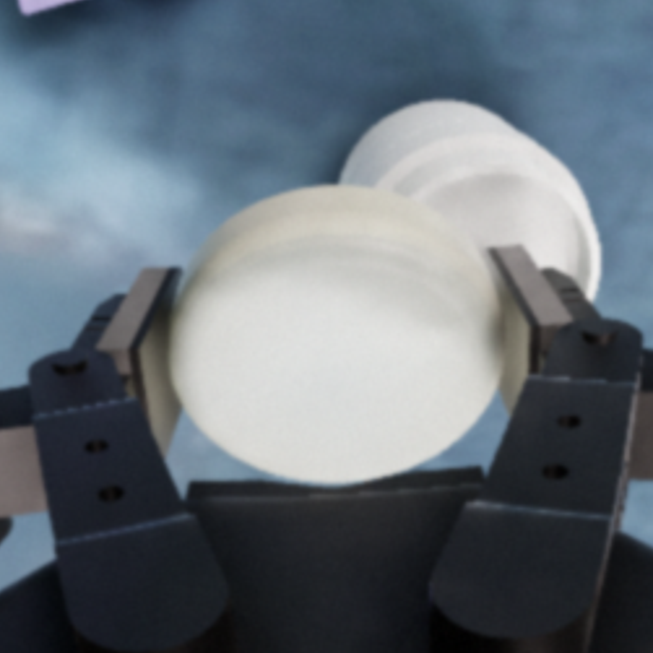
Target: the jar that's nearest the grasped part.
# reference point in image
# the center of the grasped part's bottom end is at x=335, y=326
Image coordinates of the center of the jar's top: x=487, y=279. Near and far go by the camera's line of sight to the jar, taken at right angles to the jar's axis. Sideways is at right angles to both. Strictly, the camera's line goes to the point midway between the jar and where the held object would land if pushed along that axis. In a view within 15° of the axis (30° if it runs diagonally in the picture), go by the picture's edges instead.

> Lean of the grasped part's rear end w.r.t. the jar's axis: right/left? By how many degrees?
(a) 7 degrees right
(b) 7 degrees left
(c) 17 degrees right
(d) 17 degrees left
b

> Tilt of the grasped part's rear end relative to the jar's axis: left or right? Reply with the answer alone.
left

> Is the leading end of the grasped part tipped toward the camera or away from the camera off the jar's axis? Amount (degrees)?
10 degrees toward

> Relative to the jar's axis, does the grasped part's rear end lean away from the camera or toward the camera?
away

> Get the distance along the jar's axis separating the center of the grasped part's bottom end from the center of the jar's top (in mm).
7.7

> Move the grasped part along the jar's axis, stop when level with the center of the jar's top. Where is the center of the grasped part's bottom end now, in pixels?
x=332, y=307

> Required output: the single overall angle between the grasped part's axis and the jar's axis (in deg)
12
